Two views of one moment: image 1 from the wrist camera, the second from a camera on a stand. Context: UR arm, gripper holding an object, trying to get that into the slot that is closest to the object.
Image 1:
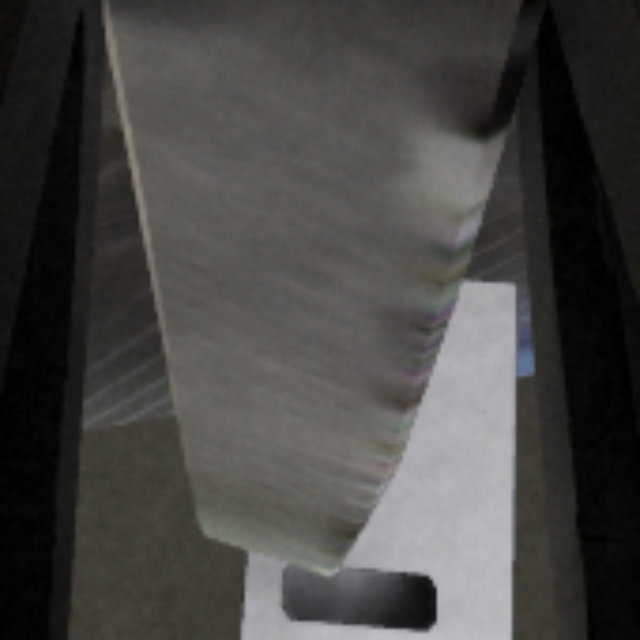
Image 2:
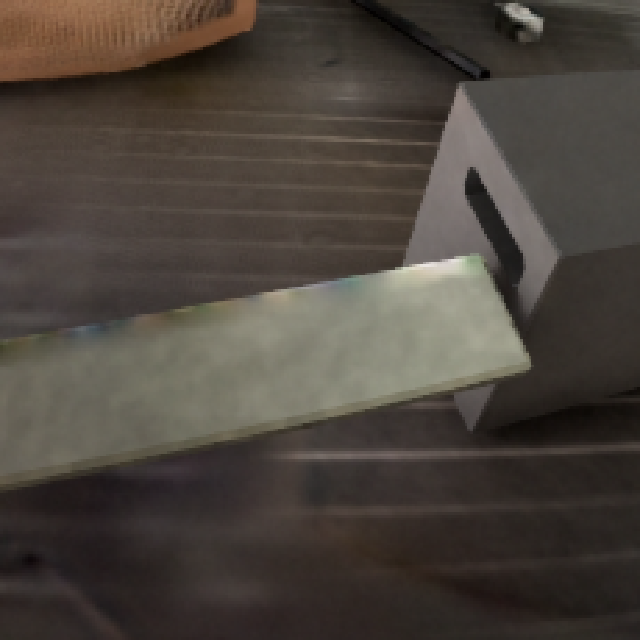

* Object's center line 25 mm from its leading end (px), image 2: (357, 349)
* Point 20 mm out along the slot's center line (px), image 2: (376, 243)
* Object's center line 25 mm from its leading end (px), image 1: (270, 517)
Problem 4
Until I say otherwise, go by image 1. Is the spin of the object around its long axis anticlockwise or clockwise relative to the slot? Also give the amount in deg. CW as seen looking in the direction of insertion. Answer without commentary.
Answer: Clockwise, 11°
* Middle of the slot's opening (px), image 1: (359, 596)
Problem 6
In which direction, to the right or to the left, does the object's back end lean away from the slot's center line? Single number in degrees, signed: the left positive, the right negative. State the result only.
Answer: -1
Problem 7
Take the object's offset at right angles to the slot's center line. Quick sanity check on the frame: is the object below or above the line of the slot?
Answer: Above
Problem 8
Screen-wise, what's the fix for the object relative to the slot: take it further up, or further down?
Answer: Take it further down on the screen.
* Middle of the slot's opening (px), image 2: (492, 224)
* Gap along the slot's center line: 1.4 mm
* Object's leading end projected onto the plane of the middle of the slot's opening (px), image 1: (270, 537)
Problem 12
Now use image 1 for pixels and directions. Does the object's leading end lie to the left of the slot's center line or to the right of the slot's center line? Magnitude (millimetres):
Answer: Left, 12.6 mm
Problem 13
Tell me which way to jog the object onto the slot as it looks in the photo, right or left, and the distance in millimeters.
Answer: Right, 12.6 millimeters
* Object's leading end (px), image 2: (508, 313)
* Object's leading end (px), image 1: (269, 537)
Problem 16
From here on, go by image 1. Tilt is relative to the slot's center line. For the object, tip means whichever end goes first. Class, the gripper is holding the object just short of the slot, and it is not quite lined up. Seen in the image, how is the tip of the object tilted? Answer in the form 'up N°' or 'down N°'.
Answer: down 4°
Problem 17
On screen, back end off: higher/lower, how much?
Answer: Higher, 4°
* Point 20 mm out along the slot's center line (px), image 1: (362, 597)
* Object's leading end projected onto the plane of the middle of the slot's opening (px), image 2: (516, 311)
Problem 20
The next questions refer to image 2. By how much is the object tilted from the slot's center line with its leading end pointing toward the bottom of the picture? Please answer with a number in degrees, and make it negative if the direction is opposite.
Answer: -2
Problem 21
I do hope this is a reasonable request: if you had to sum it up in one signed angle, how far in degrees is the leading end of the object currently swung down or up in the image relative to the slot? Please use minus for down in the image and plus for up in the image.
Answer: +2°
